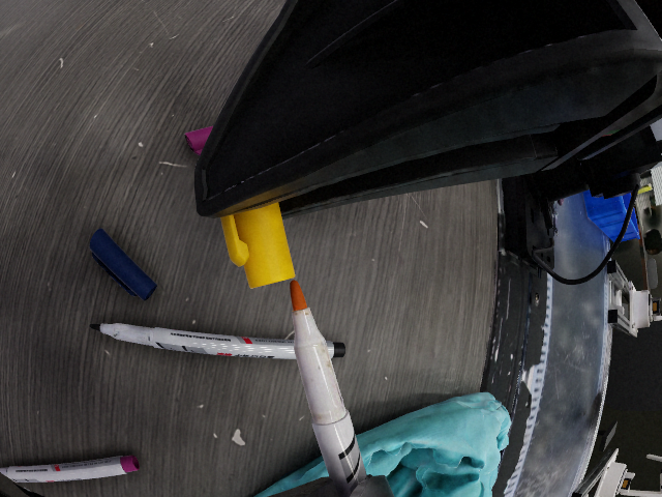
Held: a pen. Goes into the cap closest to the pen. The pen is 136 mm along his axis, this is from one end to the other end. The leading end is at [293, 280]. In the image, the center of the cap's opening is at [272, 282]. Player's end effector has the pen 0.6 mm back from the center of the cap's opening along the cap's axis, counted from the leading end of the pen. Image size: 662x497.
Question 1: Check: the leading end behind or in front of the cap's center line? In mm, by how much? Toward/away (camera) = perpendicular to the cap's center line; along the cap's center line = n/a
Hard to tell from this view: probably between 1.0 mm in front and 25.0 mm behind. A closer look or another angle would help.
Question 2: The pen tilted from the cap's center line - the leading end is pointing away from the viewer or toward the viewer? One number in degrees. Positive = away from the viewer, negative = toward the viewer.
3.3
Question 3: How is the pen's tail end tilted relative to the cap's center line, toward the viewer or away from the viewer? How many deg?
3.3° toward
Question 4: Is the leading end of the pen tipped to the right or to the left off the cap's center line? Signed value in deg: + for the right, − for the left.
1.3
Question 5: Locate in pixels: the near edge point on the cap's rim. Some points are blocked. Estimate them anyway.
[272, 283]
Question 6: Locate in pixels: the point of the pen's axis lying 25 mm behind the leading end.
[318, 377]
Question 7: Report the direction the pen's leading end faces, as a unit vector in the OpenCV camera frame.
[-0.24, -0.96, 0.12]
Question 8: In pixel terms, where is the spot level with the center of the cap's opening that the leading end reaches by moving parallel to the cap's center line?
[292, 277]
